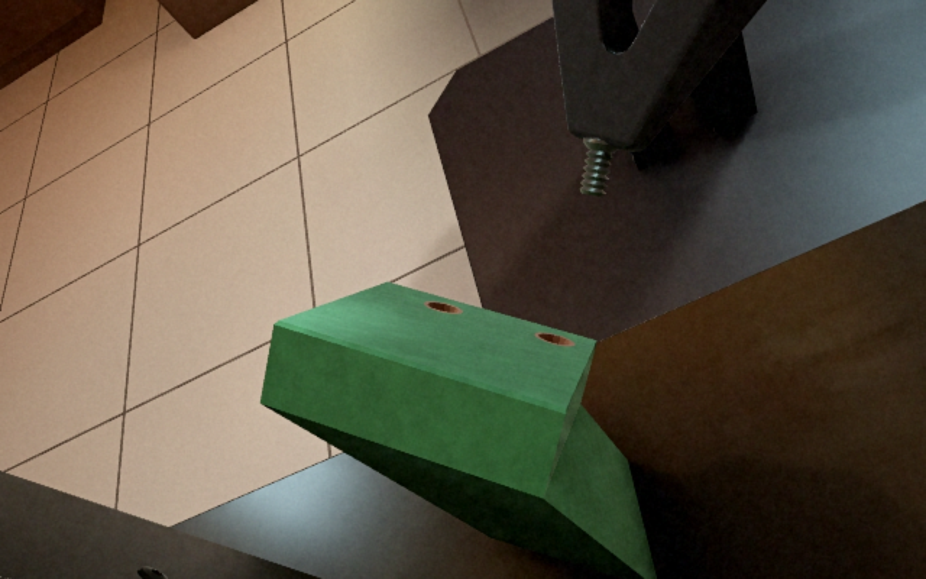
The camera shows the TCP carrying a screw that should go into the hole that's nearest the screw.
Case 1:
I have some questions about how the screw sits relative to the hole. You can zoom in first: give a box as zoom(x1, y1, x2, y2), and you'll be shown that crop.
zoom(360, 20, 740, 400)
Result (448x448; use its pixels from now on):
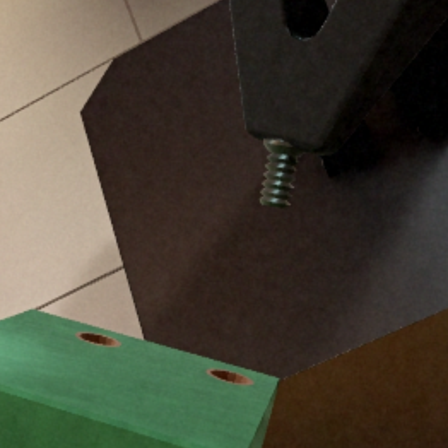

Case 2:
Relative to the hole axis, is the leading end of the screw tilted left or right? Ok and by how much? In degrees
Right, 3.0 degrees

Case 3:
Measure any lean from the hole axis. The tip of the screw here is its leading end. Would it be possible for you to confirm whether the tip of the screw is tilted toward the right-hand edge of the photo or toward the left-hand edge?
It is tilted toward the right-hand edge.

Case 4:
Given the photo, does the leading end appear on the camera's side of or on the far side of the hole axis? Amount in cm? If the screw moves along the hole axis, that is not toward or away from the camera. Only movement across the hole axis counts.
Camera's side, 0.42 cm

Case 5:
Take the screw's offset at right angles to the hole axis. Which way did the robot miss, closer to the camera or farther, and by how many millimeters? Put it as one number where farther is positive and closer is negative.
-4.2 mm
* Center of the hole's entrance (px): (229, 376)
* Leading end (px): (273, 206)
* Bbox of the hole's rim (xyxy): [210, 370, 249, 383]
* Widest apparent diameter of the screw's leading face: 32 px
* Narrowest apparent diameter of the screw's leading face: 1 px
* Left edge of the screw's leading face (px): (257, 203)
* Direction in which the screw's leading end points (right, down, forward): [-0.17, 0.97, 0.16]
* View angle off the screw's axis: 89.7 degrees
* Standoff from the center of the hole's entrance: 2.86 cm
